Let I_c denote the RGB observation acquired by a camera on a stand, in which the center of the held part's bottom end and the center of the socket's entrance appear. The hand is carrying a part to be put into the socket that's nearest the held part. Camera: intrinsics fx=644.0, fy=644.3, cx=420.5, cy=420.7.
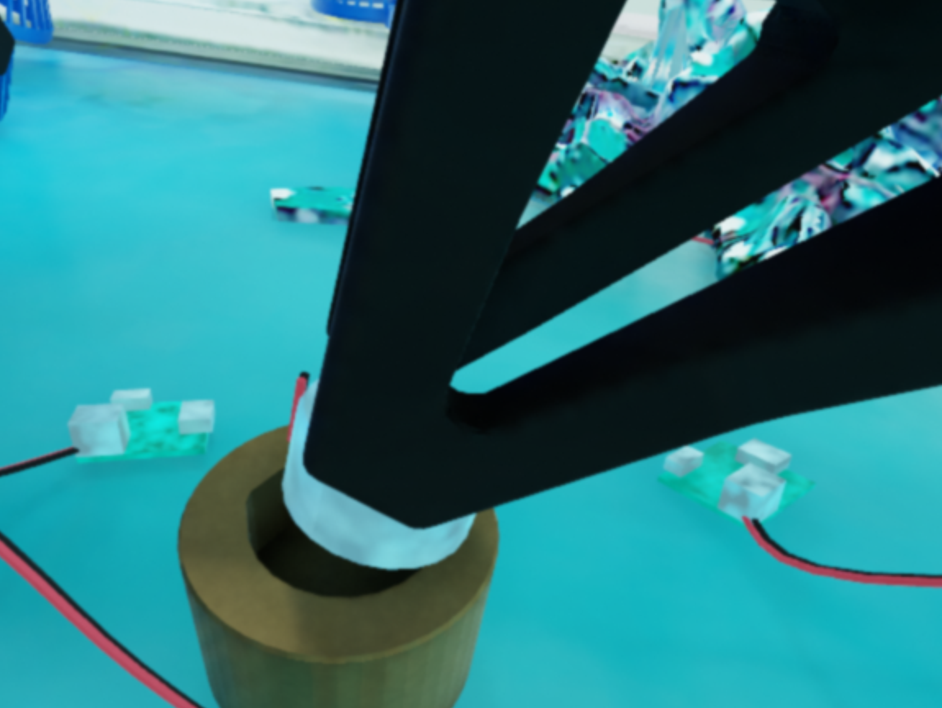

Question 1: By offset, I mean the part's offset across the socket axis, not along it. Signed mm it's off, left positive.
-4.4 mm
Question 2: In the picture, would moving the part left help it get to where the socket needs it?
Yes
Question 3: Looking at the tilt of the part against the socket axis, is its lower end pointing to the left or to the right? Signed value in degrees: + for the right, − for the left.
-11
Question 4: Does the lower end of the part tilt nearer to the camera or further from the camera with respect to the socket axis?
nearer
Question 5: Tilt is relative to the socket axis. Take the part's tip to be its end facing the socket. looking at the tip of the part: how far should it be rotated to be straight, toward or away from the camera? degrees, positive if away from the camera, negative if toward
+4°
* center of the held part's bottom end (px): (379, 495)
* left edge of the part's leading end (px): (282, 479)
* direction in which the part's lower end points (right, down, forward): [-0.26, 0.80, 0.55]
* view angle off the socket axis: 42°
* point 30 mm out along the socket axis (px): (344, 307)
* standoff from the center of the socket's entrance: 3.4 mm
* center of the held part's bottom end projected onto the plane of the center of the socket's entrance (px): (378, 513)
